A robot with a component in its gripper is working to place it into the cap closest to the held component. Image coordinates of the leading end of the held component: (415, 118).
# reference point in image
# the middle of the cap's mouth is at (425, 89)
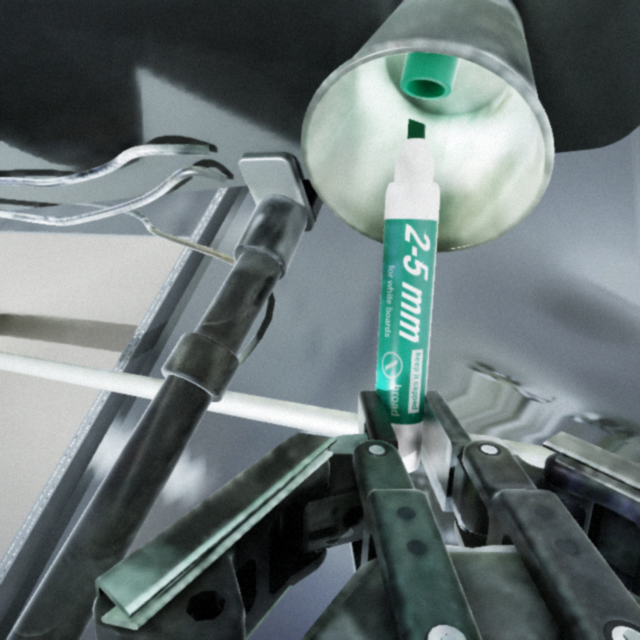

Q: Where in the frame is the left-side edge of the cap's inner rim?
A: (405, 85)
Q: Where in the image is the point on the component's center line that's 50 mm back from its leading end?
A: (405, 280)
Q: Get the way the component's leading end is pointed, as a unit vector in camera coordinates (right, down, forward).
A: [0.03, -0.99, -0.15]
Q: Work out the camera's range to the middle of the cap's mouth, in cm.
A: 17.5 cm
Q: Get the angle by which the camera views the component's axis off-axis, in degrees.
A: 76°
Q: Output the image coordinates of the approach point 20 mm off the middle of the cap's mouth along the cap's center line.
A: (411, 151)
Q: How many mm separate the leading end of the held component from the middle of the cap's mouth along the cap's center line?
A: 11.4 mm
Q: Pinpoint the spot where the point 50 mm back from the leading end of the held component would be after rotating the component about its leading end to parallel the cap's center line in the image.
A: (381, 277)
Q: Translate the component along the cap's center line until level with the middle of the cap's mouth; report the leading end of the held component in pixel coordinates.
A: (423, 81)
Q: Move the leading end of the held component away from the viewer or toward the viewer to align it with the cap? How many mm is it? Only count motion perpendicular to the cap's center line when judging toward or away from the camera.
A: away, 4.7 mm
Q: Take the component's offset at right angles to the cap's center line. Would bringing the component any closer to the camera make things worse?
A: Yes
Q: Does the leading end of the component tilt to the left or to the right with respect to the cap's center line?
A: left
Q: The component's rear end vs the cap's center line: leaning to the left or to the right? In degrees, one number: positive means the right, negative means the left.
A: 9
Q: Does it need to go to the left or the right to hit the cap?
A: right
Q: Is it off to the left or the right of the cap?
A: left
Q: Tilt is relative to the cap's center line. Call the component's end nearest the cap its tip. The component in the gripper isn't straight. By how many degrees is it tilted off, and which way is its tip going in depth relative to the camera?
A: 7°, tip toward the camera
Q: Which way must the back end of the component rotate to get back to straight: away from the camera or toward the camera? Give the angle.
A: Toward the camera, 7°
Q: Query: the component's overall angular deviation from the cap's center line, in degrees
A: 11°
